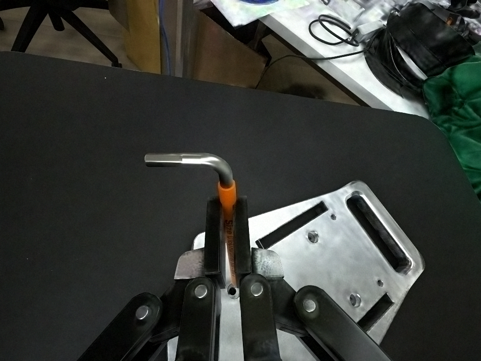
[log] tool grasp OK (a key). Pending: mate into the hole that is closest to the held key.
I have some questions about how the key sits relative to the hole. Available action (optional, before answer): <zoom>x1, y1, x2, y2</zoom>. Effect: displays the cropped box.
<zoom>180, 220, 280, 320</zoom>
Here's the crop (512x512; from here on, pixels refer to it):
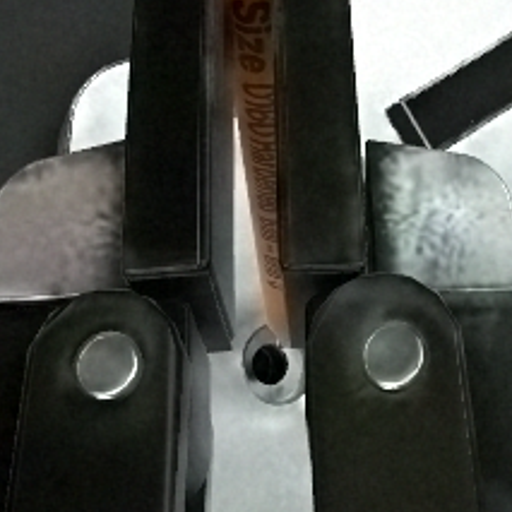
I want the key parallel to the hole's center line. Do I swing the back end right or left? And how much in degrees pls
16° right
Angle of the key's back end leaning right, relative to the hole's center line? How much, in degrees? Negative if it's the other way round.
-16
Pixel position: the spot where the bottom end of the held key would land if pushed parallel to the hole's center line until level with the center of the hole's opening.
[286, 336]
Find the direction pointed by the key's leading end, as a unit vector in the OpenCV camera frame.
[0.02, 0.64, 0.77]
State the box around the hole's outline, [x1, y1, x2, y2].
[245, 325, 311, 401]
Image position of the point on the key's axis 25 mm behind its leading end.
[285, 285]
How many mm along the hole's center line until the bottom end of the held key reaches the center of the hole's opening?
Unclear from nearly end-on: probably 0 to 9 mm. A side view would help.
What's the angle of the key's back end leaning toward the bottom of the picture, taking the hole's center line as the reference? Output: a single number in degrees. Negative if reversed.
-14
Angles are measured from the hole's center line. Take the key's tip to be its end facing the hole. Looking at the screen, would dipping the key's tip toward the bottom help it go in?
No
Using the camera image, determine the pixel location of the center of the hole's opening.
[278, 363]
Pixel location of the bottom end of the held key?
[290, 336]
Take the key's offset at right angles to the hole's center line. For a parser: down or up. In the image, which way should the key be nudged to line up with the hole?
down
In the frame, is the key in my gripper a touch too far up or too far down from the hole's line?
up
